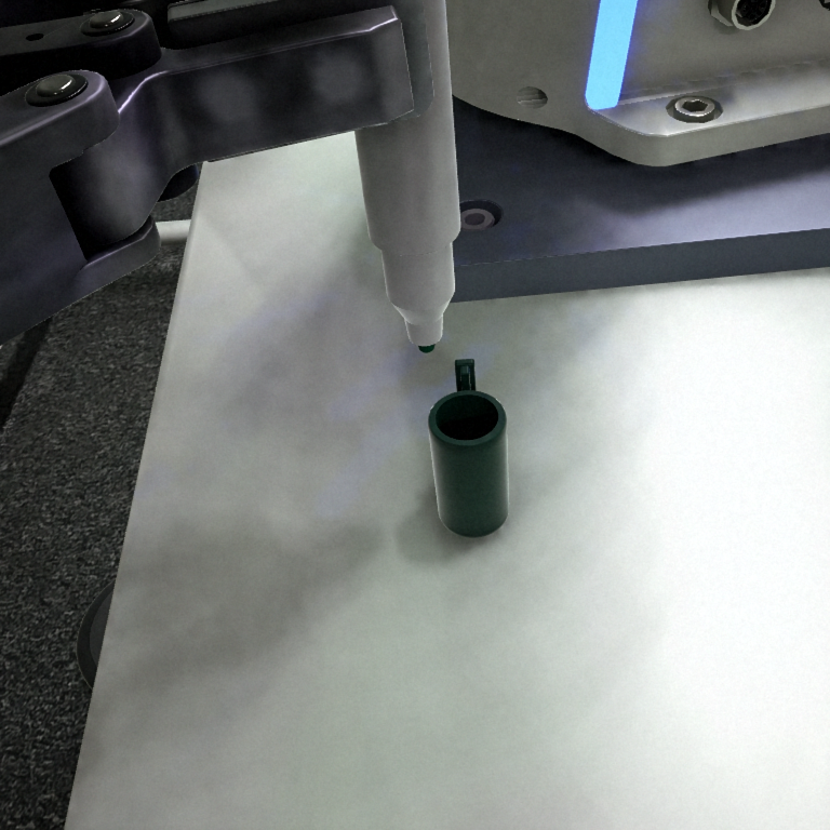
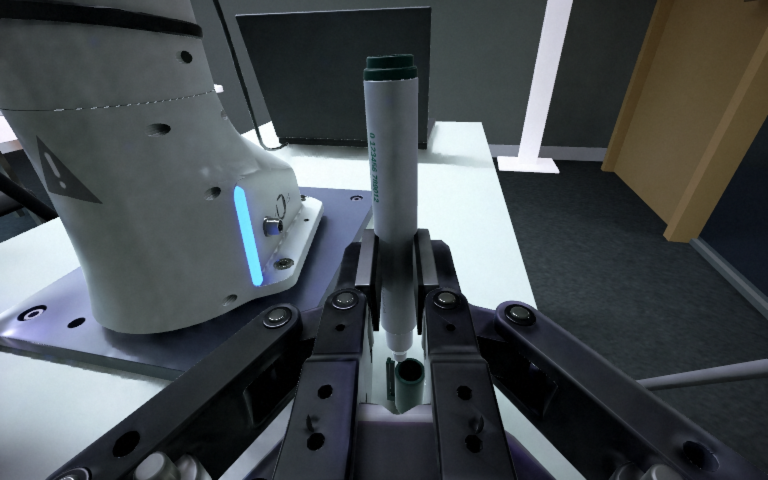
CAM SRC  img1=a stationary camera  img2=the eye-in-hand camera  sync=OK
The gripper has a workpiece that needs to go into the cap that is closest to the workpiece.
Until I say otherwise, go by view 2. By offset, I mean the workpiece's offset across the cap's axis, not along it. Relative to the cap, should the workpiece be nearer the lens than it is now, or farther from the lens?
Farther

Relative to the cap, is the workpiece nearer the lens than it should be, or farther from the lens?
Nearer

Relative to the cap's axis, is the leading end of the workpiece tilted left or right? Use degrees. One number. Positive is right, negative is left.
+0.8

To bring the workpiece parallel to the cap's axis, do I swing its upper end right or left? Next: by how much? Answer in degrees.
right, 0.8 degrees

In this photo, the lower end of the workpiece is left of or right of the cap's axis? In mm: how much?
left, 6 mm
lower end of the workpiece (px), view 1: (427, 350)
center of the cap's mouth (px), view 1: (466, 417)
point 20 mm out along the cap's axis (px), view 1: (461, 348)
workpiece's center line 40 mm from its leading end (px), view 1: (409, 182)
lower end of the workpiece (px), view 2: (400, 361)
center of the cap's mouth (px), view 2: (410, 370)
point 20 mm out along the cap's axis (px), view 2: (410, 347)
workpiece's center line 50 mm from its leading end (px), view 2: (397, 288)
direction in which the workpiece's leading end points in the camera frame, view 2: [0.05, 0.85, 0.52]
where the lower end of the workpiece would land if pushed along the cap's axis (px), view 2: (400, 380)
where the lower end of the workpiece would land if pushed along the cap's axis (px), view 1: (433, 405)

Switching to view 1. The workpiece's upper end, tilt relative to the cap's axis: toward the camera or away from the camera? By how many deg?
away, 0.8 degrees
